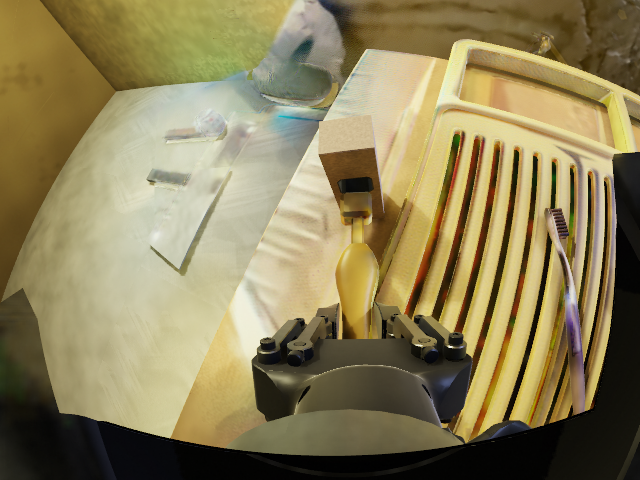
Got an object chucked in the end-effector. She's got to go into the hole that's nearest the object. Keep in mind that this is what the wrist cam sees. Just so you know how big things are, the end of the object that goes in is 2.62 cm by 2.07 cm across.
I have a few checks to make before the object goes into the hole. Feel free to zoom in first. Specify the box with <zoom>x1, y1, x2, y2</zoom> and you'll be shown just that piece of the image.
<zoom>260, 110, 450, 300</zoom>
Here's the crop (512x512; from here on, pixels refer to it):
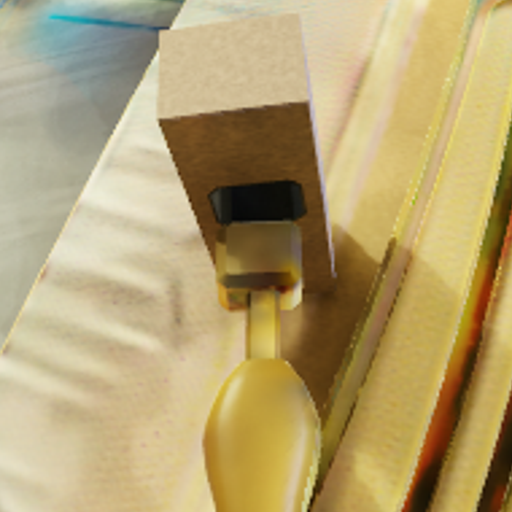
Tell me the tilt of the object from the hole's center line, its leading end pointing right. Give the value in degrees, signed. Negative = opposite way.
-0.2
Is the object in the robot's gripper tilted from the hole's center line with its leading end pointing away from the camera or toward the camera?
Away
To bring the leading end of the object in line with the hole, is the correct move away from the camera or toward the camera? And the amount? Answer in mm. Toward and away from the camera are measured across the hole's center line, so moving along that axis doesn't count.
Toward, 8.9 mm
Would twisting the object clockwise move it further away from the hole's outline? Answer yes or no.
Yes
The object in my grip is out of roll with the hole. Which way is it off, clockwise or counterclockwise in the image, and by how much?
Clockwise, by 6.8°.
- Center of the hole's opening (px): (258, 204)
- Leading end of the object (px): (258, 234)
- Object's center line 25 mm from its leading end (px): (261, 302)
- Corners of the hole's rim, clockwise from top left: (208, 189), (297, 180), (304, 218), (221, 227)
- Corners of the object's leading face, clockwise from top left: (221, 220), (295, 217), (294, 247), (224, 250)
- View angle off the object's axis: 55.8°
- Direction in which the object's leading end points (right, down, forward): [0.02, -0.90, 0.45]
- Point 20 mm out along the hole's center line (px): (260, 259)
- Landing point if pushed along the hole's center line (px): (258, 219)
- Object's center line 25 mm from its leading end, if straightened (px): (261, 304)
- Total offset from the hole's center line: 8.9 mm
